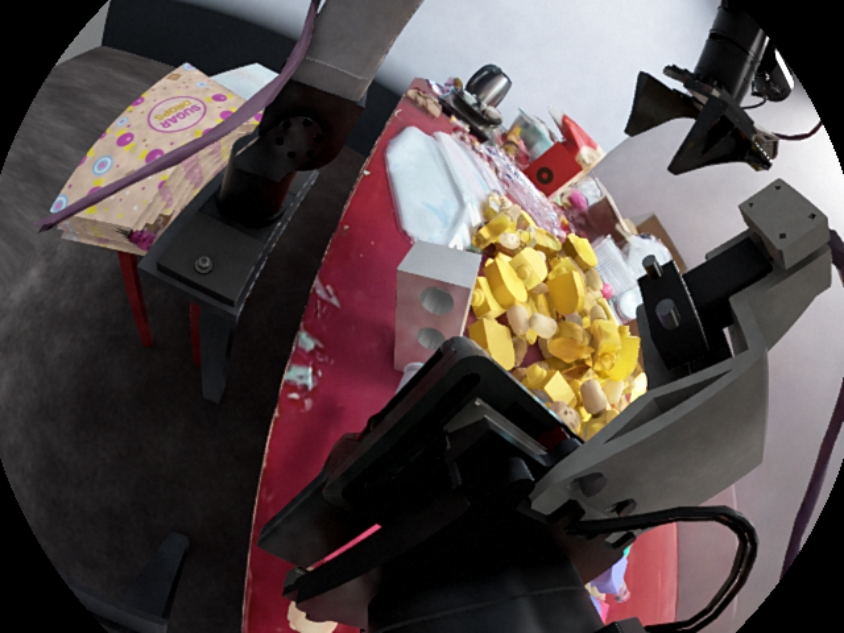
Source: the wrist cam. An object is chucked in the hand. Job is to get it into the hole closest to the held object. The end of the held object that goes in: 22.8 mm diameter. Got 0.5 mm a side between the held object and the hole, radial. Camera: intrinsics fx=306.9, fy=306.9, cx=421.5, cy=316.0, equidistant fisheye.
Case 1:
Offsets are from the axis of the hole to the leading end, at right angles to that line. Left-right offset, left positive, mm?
-2.9 mm
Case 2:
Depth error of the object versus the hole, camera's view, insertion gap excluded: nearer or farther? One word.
nearer
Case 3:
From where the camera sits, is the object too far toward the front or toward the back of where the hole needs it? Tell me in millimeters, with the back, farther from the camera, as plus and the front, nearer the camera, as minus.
-6.3 mm
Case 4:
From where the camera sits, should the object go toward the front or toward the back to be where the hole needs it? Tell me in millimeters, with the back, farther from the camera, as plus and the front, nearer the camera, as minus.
+6.3 mm
